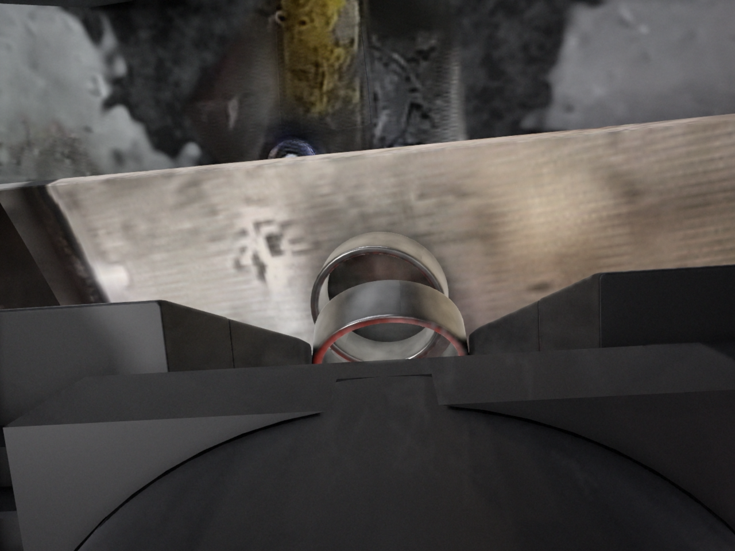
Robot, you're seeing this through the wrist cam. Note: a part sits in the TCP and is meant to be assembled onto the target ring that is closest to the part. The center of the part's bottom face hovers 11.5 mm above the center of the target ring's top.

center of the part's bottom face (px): (389, 332)
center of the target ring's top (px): (377, 311)
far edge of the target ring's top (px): (362, 367)
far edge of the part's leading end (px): (371, 377)
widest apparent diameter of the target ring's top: 139 px
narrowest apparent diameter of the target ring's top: 121 px
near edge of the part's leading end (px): (409, 280)
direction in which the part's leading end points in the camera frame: [-0.01, -0.68, 0.73]
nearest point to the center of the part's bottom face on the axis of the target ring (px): (371, 331)
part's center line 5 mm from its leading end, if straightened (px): (386, 342)
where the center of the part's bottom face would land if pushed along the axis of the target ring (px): (393, 312)
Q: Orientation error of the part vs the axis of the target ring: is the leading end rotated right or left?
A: left
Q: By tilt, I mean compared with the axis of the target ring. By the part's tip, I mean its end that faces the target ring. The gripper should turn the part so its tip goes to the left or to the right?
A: So the tip goes to the right.
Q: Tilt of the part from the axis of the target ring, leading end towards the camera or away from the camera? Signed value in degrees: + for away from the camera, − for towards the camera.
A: -17
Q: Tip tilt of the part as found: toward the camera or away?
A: As found, the tip is tilted 17° toward the camera.
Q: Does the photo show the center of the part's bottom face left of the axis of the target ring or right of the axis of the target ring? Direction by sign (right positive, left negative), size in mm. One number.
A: 4
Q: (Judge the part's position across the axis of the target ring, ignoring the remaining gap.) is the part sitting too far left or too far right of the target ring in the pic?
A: too far right
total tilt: 21°
